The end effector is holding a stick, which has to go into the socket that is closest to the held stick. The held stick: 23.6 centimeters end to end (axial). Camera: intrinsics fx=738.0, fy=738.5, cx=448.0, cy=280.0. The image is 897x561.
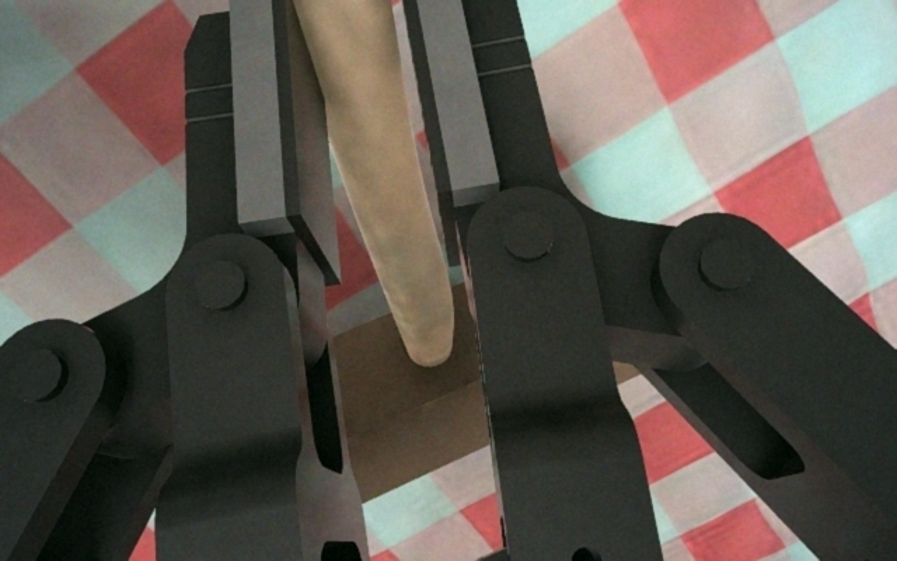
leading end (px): (429, 345)
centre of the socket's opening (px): (427, 337)
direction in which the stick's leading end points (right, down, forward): [0.06, 0.47, 0.88]

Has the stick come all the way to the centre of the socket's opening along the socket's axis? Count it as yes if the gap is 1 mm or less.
no
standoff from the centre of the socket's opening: 7 mm
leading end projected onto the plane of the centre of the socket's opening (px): (431, 356)

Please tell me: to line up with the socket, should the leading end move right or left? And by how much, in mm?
0 mm

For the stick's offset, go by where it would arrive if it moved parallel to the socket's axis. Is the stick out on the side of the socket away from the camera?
No

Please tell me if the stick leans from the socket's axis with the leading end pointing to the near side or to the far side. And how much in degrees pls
far side, 4 deg

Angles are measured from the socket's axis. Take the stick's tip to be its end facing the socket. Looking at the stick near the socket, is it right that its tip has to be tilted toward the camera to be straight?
Yes
